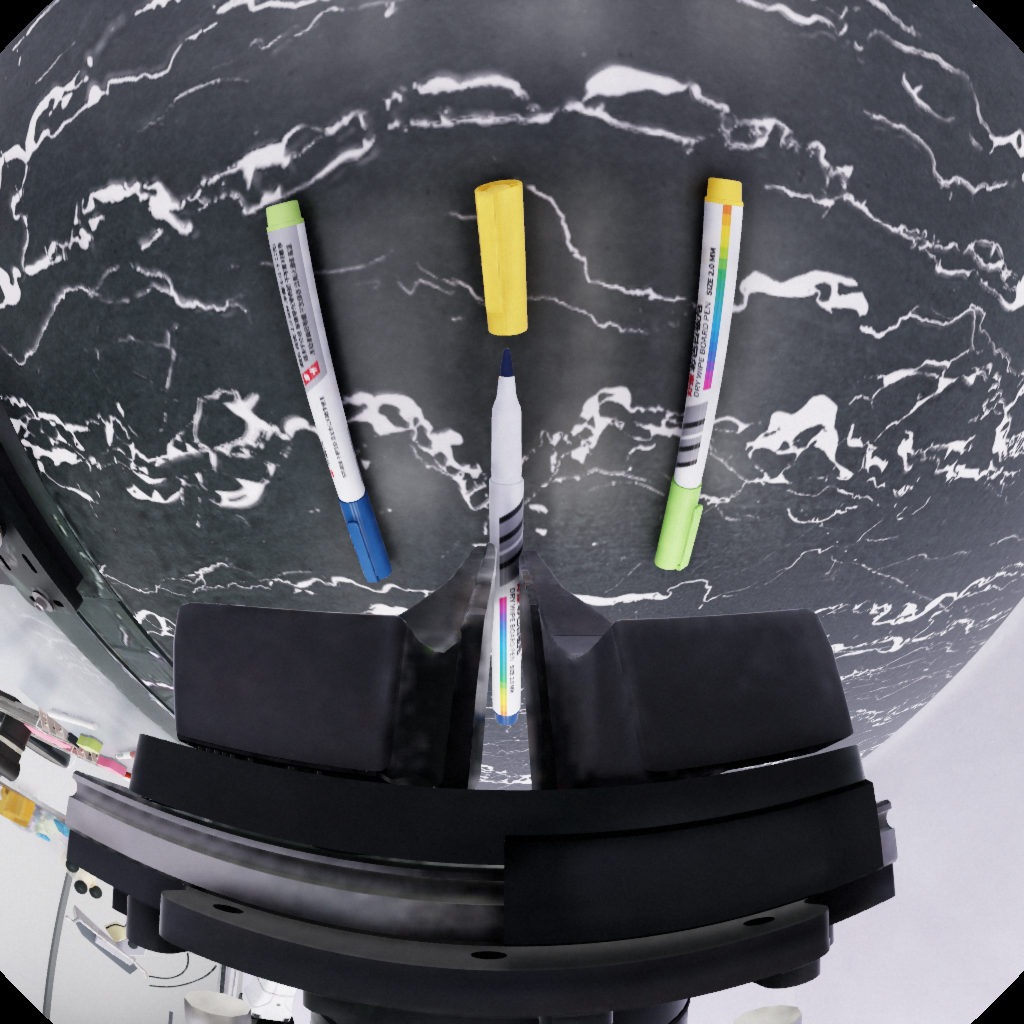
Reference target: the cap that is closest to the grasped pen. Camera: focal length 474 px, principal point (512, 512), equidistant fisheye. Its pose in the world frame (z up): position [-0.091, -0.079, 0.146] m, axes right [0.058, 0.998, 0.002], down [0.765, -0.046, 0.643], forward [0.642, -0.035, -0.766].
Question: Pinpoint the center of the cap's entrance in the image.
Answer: (508, 329)

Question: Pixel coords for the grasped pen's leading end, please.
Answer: (506, 348)

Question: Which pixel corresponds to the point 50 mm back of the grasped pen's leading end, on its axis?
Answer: (506, 520)

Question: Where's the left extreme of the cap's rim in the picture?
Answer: (491, 330)

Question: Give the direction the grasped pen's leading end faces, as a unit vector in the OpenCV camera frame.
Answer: [0.01, -0.91, -0.41]

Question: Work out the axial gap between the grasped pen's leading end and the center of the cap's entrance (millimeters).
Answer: 2.3 mm

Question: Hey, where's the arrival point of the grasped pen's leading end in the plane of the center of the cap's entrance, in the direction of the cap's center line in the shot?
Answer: (506, 340)

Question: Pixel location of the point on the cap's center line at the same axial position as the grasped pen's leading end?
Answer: (508, 337)

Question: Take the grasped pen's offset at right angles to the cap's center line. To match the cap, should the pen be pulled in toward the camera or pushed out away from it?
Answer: Pushed out

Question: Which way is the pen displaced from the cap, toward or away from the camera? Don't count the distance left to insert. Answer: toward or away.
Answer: toward

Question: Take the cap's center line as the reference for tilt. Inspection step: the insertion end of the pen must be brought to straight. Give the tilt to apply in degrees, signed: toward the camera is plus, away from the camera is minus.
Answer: 16°

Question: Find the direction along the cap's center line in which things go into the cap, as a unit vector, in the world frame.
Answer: [-1.00, 0.00, 0.01]

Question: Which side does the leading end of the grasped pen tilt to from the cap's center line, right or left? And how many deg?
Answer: Right, 4°

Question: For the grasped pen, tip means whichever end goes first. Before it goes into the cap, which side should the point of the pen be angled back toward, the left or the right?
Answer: It should be angled back toward the left.

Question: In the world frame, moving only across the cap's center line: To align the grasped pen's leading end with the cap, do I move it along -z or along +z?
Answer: -z

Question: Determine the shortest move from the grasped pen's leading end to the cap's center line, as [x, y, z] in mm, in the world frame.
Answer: [0.0, 0.4, -9.1]

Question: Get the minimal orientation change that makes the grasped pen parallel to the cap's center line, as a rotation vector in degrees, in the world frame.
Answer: [0, 16, 4]
